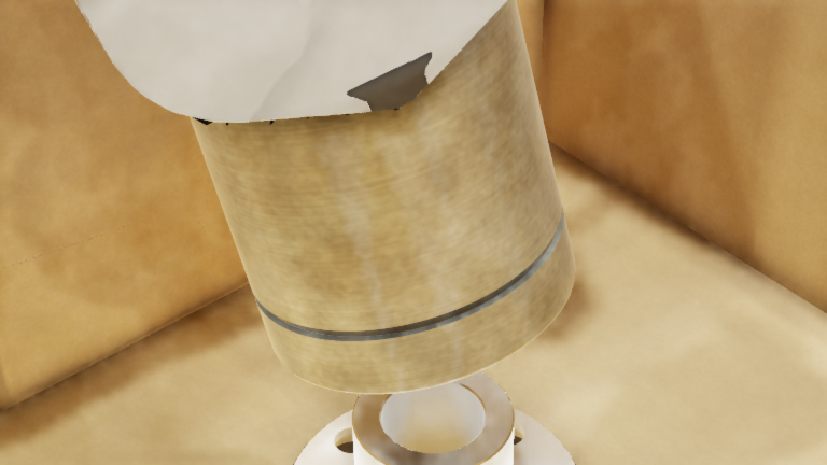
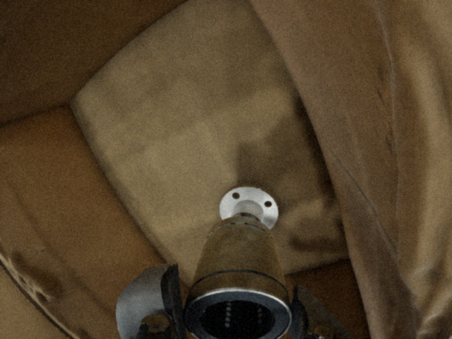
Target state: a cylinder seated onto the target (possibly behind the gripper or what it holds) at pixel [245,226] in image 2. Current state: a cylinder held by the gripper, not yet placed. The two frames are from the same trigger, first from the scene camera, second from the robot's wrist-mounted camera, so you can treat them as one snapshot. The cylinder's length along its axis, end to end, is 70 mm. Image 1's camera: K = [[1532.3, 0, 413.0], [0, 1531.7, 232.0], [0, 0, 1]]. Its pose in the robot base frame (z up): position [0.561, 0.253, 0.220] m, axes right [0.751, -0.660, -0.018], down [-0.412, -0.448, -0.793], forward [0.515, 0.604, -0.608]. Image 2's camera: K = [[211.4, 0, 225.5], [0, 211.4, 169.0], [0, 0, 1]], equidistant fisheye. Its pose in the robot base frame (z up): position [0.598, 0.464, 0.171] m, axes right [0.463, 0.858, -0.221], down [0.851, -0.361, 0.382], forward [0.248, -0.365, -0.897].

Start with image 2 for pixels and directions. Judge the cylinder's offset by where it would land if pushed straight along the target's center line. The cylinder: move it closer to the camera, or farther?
Farther

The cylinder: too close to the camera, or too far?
Too close

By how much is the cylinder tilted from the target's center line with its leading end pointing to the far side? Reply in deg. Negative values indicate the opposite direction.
12

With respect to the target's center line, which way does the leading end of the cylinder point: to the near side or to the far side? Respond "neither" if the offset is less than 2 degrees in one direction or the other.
far side

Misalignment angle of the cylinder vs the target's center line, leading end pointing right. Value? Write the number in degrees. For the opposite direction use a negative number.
-7

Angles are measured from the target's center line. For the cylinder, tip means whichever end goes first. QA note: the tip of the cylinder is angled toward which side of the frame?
Left
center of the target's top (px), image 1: (433, 414)
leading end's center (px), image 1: (421, 296)
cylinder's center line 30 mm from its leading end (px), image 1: (375, 139)
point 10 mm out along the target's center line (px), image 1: (432, 372)
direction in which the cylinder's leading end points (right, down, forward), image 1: [0.24, 0.83, 0.51]
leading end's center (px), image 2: (239, 247)
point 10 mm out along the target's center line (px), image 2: (243, 234)
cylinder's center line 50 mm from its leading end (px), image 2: (238, 296)
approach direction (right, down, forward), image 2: [0.22, -0.38, 0.90]
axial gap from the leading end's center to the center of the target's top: 27.1 mm
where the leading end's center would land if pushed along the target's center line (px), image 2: (245, 225)
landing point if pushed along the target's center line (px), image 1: (424, 416)
